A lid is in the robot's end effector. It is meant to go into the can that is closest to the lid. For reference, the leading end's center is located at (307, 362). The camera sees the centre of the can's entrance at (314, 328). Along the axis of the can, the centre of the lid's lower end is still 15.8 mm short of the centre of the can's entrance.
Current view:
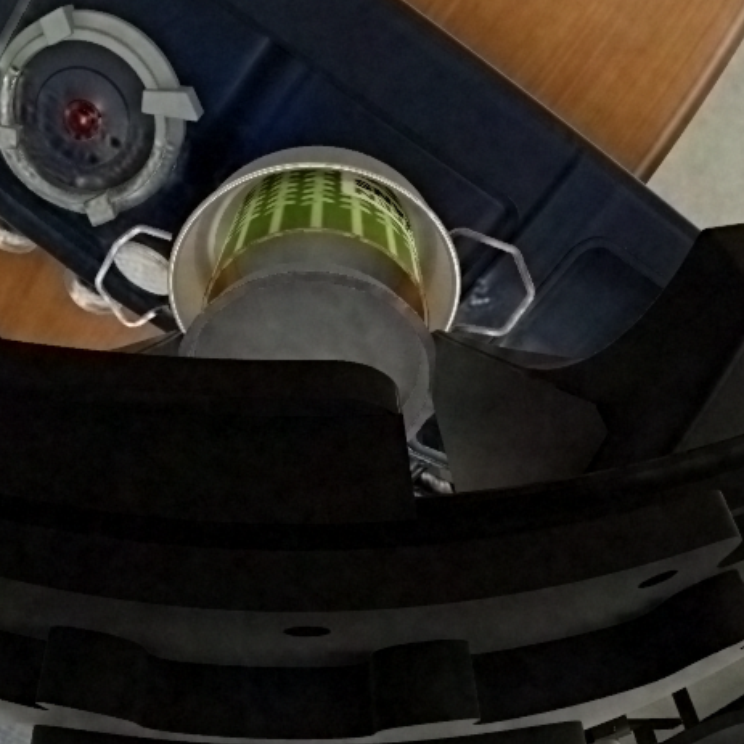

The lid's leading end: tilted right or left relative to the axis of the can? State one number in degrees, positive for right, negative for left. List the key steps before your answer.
Leading end at (307, 362)
10 mm back along its center line: (308, 385)
If it were straight, that would be at (306, 387)
The difference has a component of 2.1 px right
At about 4.19 px/mm, that's 2.1 / 4.19 = 0.5 mm
Its back end leans asin(0.5 / 10) = 3° that way, so its leading end points left
Final answer: -3
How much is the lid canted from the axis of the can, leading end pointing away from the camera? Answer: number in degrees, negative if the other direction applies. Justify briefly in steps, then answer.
If it were straight, the lid would be seen about 37° from end-on
It's seen about 34° from end-on
Its back end leans 37 - 34 = 3° closer to the camera, so its leading end points farther from the camera
Final answer: 3
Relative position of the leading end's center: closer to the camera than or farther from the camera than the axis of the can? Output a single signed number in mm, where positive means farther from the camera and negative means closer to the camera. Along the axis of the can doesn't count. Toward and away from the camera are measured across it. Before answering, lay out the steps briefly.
Leading end at (307, 362), can at (314, 328)
Gap along the axis ≈ 15.8 mm
Pushed straight in, it lands at (310, 328)
Its miss has a component of 0.5 px farther from the camera
Scale that way ≈ 2.93 px/mm
Offset = 0.5 / 2.93 = 0.2 mm
Final answer: 0.2
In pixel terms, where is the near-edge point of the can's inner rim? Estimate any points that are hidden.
(321, 231)
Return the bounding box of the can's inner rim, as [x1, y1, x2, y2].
[206, 231, 424, 408]
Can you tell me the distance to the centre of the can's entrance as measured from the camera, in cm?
18.1 cm
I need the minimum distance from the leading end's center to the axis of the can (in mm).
1.2 mm
